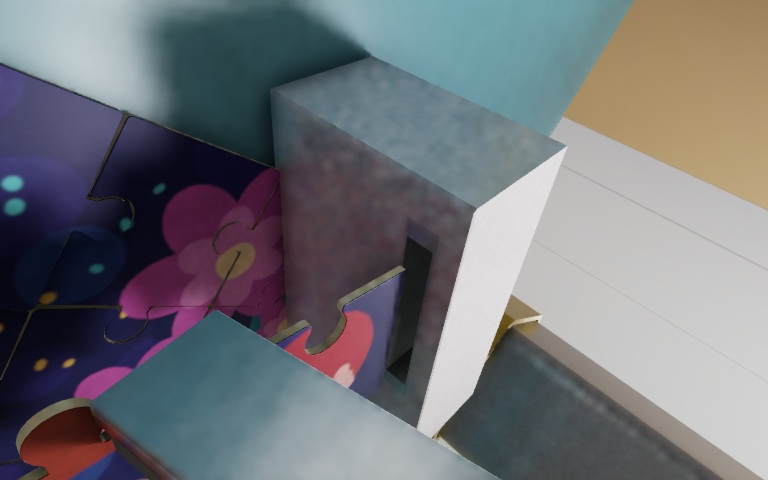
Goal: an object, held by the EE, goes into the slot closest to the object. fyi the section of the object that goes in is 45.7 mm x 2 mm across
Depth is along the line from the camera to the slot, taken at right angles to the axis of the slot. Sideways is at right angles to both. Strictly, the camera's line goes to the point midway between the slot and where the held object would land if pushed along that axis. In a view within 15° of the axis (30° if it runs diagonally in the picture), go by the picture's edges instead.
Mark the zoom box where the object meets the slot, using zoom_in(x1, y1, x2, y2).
zoom_in(260, 170, 530, 440)
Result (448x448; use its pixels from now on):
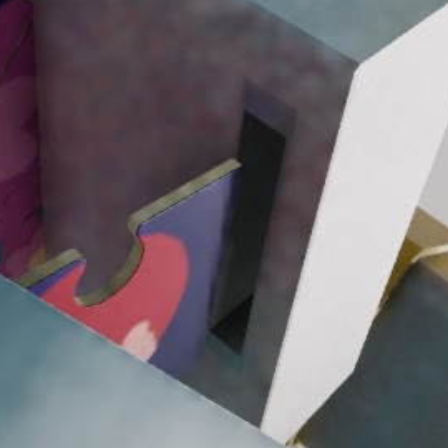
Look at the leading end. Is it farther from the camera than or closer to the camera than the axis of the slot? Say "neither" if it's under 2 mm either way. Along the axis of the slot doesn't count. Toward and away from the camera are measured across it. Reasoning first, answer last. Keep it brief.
Leading end at (216, 269), slot at (242, 249)
Gap along the axis ≈ 3.6 mm
Pushed straight in, it lands at (232, 256)
Its miss has a component of 12.5 px farther from the camera
Scale that way ≈ 3.49 px/mm
Offset = 12.5 / 3.49 = 3.6 mm
So: farther
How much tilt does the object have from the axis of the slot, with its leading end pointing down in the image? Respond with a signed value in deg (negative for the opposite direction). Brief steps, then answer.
Leading end at (216, 269)
10 mm back along its center line: (166, 302)
If it were straight, that would be at (169, 307)
The difference has a component of 5.7 px up in the image
At about 7.04 px/mm, that's 5.7 / 7.04 = 0.8 mm
Its back end leans asin(0.8 / 10) = 5° that way, so its leading end points down in the image
So: 5
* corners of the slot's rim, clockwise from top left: (244, 109), (286, 137), (240, 357), (209, 330)
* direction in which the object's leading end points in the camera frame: [0.73, -0.37, 0.58]
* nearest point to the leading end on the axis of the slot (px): (226, 262)
